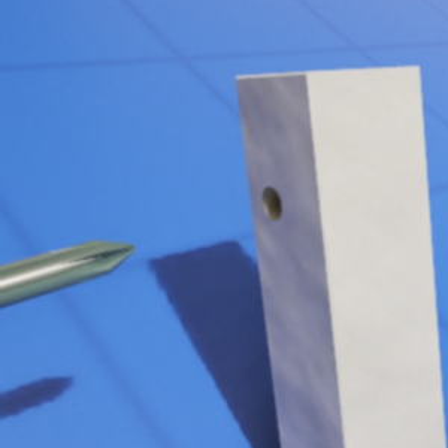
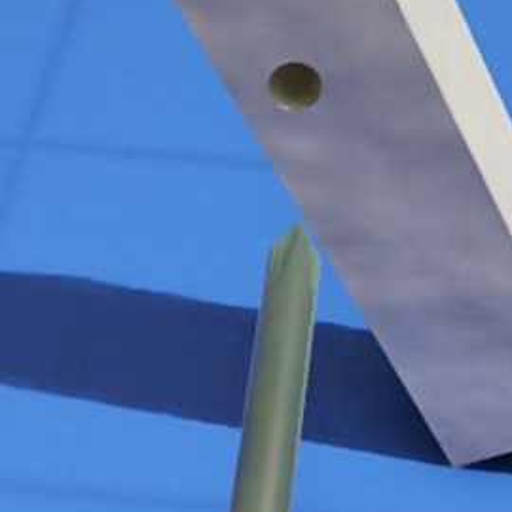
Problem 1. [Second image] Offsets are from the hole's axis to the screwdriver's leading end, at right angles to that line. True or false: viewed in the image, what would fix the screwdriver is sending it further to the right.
False
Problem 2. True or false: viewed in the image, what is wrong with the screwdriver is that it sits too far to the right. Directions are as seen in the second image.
True
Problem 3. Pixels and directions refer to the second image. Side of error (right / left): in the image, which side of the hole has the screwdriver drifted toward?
Right
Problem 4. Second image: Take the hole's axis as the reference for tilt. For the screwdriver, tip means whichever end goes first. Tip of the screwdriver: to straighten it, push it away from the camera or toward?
Away
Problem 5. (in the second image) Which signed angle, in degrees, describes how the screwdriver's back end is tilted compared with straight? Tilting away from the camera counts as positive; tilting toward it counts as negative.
+6°
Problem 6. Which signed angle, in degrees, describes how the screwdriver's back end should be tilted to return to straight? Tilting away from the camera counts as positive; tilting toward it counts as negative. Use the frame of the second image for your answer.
-6°
